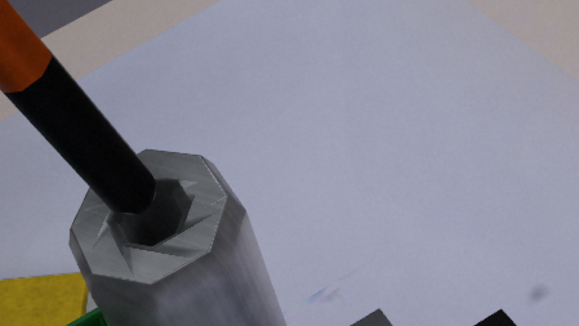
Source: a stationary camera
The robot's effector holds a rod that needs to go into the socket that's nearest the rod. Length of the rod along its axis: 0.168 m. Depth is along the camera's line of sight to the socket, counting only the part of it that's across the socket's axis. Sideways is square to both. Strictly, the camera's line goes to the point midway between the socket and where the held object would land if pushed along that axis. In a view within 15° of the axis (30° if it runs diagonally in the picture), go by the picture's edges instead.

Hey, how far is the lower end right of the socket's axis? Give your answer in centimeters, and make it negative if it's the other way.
-0.02
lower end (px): (141, 202)
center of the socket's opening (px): (148, 211)

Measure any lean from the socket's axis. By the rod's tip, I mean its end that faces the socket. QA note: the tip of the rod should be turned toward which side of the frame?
Left

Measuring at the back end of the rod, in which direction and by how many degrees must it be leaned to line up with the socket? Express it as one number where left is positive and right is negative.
-11°
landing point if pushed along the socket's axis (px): (146, 212)

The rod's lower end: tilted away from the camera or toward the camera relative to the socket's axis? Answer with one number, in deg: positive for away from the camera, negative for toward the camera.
-7

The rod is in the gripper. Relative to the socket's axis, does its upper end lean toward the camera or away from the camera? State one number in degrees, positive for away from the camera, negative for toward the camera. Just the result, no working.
7
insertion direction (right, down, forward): [0.27, 0.72, 0.64]
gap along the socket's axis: 0.24 cm
